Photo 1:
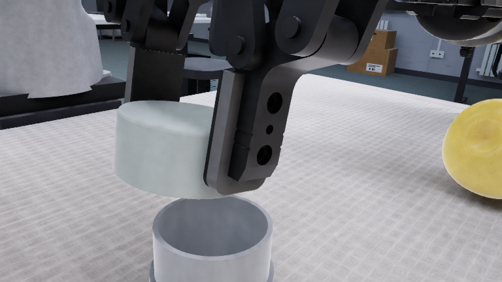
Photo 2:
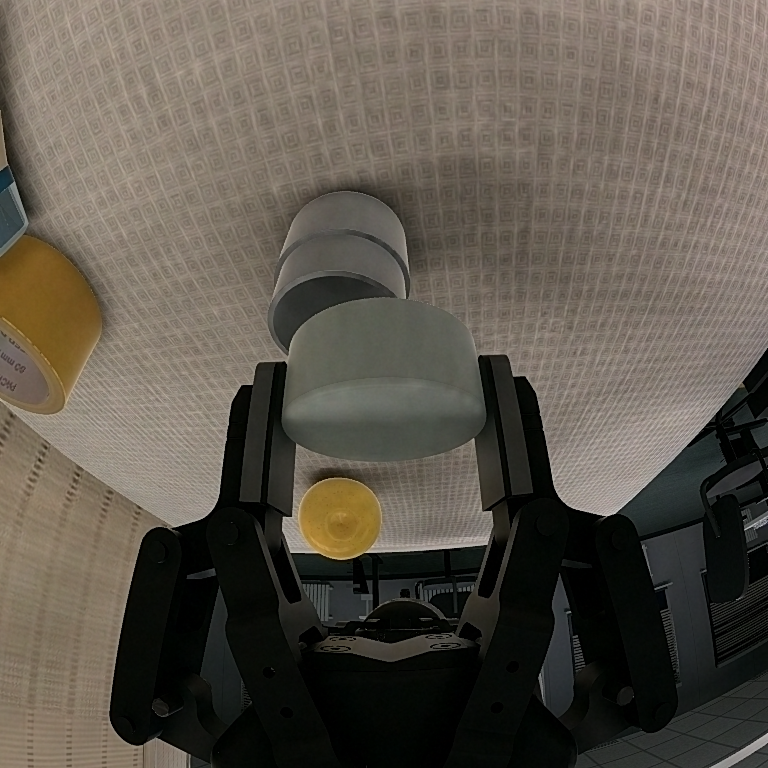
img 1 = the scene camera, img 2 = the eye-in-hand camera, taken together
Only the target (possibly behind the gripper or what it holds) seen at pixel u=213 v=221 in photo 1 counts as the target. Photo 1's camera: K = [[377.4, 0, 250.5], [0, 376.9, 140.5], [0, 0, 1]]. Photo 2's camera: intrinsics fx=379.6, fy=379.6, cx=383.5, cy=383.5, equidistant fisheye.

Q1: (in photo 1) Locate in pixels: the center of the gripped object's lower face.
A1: [184, 171]
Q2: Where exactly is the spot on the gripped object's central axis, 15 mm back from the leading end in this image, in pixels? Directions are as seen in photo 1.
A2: [189, 133]
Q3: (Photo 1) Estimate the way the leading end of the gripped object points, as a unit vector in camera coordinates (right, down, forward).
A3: [-0.16, 0.96, 0.24]
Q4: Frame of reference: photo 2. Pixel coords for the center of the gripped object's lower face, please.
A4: [382, 358]
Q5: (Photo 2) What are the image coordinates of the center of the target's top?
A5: [337, 328]
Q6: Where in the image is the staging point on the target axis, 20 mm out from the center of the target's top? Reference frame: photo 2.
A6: [332, 377]
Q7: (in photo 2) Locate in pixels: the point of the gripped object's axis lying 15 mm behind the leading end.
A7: [383, 407]
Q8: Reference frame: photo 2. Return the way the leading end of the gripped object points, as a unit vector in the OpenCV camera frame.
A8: [-0.02, -0.88, 0.48]
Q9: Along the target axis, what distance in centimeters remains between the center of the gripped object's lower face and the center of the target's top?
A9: 1.65 cm
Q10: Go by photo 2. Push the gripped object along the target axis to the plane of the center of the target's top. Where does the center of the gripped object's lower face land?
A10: [381, 318]
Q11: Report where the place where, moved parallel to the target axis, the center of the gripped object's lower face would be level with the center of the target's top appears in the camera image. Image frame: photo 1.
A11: [184, 208]
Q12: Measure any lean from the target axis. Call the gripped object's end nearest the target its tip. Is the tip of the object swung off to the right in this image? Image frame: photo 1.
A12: No.
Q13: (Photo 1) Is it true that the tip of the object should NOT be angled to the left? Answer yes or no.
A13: yes
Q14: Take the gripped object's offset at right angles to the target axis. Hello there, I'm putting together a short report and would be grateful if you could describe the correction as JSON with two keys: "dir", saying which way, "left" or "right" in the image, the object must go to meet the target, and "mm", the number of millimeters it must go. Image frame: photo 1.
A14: {"dir": "right", "mm": 11.2}
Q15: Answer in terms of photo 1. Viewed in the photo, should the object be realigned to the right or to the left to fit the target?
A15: Right
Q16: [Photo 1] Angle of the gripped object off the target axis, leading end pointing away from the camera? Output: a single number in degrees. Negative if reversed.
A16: -6
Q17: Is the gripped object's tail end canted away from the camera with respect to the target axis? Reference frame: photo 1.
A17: Yes
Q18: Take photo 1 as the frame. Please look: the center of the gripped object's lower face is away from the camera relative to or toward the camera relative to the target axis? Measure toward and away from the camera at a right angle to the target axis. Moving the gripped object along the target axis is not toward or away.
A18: Away
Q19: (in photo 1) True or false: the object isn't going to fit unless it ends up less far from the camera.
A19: True
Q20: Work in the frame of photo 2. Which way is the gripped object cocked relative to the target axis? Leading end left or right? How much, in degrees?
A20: 1° left
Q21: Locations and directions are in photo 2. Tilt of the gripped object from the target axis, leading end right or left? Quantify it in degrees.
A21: 1° left
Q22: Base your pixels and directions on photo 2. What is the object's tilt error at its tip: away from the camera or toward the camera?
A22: The tip is off by 9° toward the camera.
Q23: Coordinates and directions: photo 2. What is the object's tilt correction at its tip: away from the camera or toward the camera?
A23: The tip needs 9° away from the camera.
